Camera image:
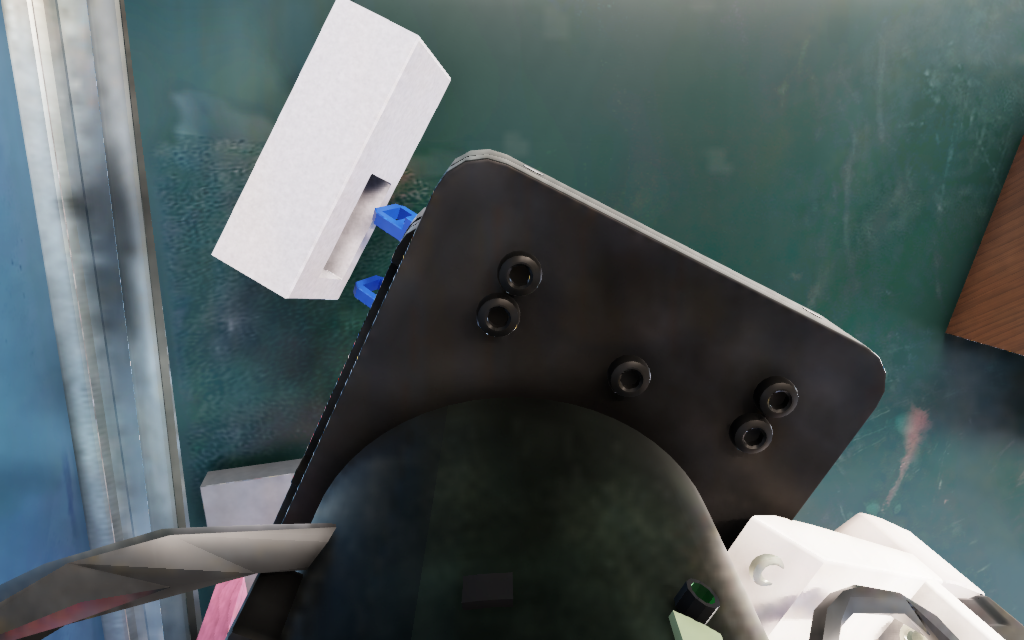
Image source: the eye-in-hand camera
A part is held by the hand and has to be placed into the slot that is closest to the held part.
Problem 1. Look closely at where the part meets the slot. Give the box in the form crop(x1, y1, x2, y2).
crop(220, 120, 430, 330)
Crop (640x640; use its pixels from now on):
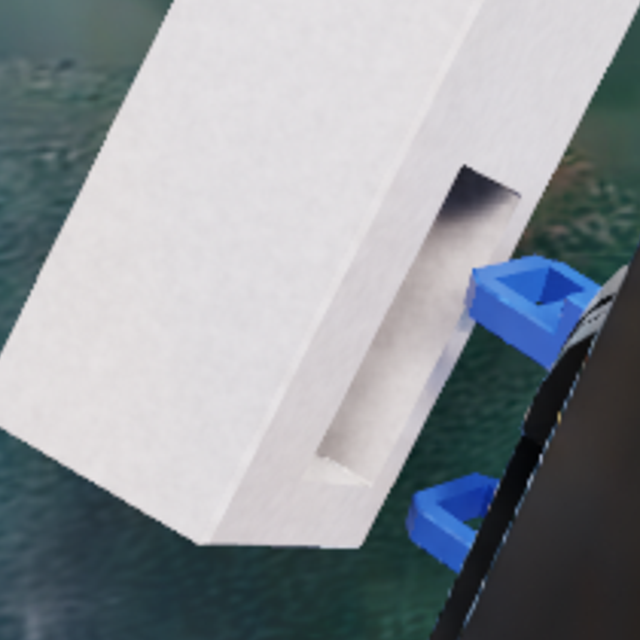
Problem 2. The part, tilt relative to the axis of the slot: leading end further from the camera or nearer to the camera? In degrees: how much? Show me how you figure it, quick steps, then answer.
If it were straight, the part would be seen about 69° from end-on
It's seen about 58° from end-on
Its rear end leans 69 - 58 = 11° nearer to the camera, so its leading end points further from the camera
Final answer: 11° further
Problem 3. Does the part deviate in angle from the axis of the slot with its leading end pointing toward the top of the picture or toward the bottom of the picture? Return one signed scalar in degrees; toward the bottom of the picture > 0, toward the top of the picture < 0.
-4
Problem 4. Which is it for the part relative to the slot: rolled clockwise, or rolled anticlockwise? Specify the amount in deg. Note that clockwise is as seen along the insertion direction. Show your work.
Across its leading end, its midline runs from (435, 513) to (503, 260)
Matched to the slot, that would run from (396, 517) to (541, 263)
So it's rolled about 24° anticlockwise
Final answer: 24° anticlockwise
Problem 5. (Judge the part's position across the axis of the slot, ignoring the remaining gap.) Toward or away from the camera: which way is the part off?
Away from the camera
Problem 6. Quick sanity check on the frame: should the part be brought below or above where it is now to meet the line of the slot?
Above
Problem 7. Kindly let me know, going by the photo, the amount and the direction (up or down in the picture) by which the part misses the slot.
Down, 2.4 mm
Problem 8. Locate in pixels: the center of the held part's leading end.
(468, 391)
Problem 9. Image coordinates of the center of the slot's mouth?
(415, 333)
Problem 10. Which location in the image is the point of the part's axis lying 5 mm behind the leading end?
(504, 415)
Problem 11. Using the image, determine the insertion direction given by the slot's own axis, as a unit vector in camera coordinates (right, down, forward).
[-0.86, -0.49, 0.14]
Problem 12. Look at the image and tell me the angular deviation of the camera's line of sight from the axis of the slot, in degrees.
67
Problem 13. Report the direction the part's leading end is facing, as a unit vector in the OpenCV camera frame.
[-0.79, -0.52, 0.32]
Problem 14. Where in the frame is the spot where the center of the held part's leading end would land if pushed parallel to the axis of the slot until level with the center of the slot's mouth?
(452, 382)
